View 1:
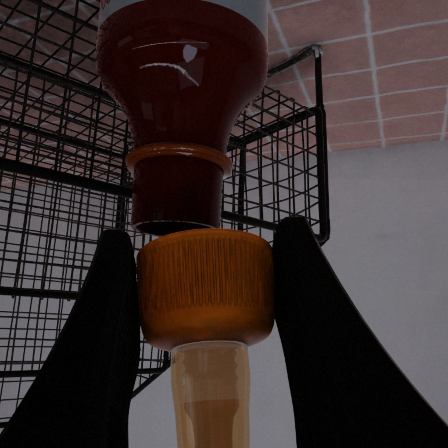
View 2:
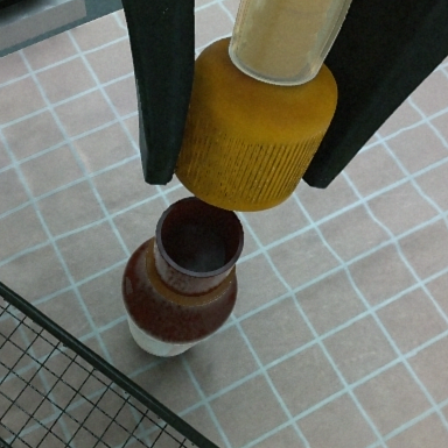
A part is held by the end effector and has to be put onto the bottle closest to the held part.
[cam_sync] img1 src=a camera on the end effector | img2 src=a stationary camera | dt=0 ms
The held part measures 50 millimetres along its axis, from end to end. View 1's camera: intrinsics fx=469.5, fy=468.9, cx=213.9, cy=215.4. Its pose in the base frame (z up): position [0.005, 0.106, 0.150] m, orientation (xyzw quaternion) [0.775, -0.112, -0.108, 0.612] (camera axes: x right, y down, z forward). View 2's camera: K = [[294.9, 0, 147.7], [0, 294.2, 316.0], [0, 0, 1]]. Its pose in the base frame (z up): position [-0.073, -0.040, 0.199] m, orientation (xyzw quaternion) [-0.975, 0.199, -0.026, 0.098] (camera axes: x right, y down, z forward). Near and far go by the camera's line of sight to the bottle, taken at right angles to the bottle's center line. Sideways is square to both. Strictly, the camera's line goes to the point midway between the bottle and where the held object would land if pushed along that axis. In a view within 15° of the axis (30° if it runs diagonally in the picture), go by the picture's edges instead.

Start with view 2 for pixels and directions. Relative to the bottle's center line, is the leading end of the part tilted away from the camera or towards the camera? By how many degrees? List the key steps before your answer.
Leading end at (233, 164)
20 mm back along its center line: (269, 72)
If it were straight, that would be at (265, 88)
The difference has a component of 20.5 px away from the camera
At about 4.29 px/mm, that's 20.5 / 4.29 = 4.8 mm
Its rear end leans asin(4.8 / 20) = 14° that way, so its leading end points towards the camera
Final answer: towards, 14°
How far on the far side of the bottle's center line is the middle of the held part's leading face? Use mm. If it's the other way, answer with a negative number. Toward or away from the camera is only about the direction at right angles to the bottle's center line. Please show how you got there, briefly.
View 2: leading end at (233, 164), bottle at (200, 235)
View 1: leading end at (204, 255), bottle at (175, 229)
Let g be the gap along the axis, d the offset away from view 2's camera, and s the offset to the right in view 2
s ≈ 1.1 mm
In view 2 it looks 18.7 mm out along the axis: 0.48 g + 0.88 d - 0.01 s = 18.7
In view 1 it looks 5.8 mm out along the axis: 0.98 g - 0.18 d + 0.07 s = 5.8
Solving: g = 8.9 mm, d = 16.4 mm
Final answer: 16.4
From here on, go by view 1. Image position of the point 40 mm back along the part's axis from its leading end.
(215, 439)
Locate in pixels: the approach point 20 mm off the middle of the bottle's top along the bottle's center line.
(171, 303)
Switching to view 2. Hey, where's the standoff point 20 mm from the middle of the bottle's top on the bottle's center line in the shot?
(218, 189)
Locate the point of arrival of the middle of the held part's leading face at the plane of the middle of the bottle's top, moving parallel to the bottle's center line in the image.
(224, 186)
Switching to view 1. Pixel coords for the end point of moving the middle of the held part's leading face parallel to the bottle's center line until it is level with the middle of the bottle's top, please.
(206, 219)
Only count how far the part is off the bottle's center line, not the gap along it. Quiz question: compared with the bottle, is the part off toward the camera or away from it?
Toward it
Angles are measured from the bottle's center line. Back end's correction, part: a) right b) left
b
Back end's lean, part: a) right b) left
a
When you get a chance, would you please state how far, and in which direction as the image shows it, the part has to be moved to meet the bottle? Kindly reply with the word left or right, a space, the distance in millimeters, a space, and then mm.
left 7.8 mm
